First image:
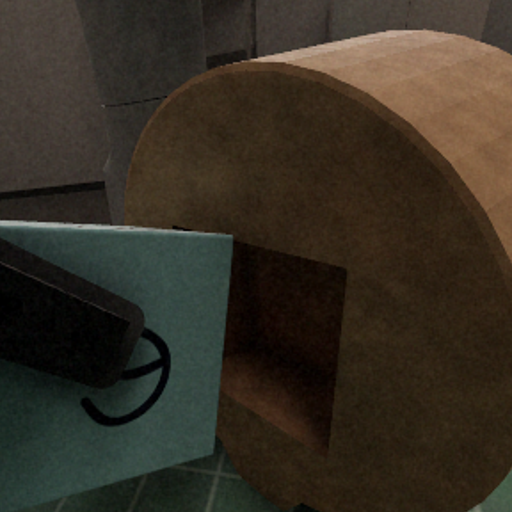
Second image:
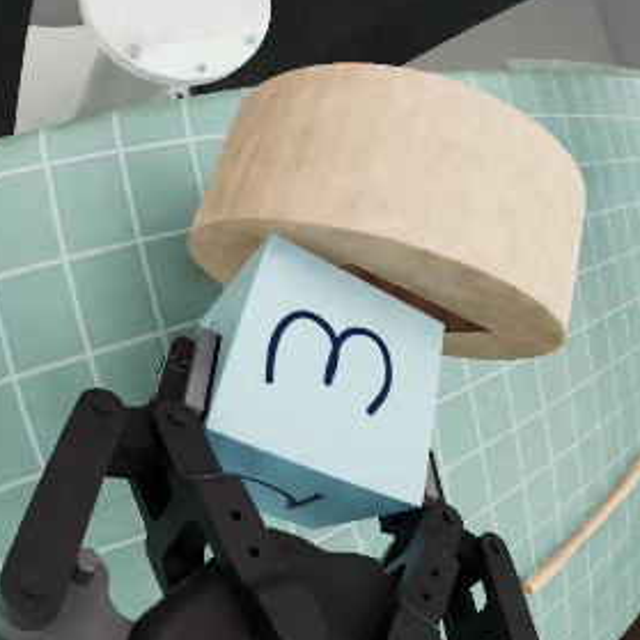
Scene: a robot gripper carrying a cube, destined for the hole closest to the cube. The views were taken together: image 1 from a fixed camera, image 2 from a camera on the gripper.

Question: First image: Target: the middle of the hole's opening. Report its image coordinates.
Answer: (248, 340)
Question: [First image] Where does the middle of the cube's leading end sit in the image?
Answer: (170, 328)
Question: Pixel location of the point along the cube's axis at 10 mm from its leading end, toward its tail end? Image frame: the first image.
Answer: (146, 330)
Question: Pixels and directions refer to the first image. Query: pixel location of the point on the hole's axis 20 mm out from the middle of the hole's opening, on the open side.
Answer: (206, 367)
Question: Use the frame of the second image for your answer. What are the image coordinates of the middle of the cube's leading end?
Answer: (313, 321)
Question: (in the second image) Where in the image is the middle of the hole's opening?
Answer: (371, 306)
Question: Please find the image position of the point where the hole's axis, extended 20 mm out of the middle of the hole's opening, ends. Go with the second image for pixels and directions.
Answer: (359, 353)
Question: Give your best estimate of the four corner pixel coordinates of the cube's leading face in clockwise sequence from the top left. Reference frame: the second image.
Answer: (271, 230), (445, 323), (343, 385), (200, 320)
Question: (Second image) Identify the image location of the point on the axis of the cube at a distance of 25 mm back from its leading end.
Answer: (298, 380)
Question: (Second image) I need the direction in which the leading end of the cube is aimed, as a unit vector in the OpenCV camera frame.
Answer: [0.18, -0.82, 0.55]
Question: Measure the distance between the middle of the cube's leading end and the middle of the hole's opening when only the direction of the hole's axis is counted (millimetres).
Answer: 15 mm
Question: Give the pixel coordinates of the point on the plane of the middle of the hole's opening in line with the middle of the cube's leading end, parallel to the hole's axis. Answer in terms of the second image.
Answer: (324, 283)
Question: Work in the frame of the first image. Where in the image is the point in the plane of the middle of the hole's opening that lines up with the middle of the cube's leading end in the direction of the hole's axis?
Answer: (201, 311)
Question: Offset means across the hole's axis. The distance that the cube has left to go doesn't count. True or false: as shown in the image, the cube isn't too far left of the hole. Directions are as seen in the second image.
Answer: False
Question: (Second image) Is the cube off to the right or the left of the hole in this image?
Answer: The left
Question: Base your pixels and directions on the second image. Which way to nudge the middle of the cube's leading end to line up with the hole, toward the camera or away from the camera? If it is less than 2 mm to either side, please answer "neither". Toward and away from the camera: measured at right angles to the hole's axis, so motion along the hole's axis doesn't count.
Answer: away
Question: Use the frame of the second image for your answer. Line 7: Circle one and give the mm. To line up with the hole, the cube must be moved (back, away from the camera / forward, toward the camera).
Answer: Back, away from the camera, 15 mm
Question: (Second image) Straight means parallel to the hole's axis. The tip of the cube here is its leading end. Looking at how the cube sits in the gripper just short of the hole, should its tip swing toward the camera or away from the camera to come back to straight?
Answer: Its tip should swing 21° toward the camera.
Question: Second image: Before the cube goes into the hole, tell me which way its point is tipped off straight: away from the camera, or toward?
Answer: Away
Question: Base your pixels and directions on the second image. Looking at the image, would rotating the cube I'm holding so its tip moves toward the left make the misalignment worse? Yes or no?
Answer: Yes
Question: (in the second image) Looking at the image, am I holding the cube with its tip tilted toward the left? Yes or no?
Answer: Yes
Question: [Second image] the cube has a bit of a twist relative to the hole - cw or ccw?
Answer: ccw
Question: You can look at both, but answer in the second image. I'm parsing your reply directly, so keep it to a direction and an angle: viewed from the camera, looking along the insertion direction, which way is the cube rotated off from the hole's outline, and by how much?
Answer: counterclockwise 8°
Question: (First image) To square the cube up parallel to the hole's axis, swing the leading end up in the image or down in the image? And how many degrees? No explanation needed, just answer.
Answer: up, 20 deg
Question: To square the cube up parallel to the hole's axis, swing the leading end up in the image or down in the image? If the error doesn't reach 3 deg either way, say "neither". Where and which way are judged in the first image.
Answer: up
